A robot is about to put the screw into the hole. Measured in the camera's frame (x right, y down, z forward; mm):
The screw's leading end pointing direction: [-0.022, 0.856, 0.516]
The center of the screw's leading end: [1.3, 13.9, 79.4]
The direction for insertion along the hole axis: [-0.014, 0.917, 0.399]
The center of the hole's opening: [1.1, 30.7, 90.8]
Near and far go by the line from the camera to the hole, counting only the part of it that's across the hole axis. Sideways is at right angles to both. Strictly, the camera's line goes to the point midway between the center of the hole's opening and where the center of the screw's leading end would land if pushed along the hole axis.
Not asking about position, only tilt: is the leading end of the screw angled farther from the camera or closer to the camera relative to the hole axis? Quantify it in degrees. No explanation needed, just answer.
7.6° farther

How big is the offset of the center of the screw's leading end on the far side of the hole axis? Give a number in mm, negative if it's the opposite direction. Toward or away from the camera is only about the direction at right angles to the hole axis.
-3.8

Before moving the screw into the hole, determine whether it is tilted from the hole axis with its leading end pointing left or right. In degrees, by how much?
0.7° left
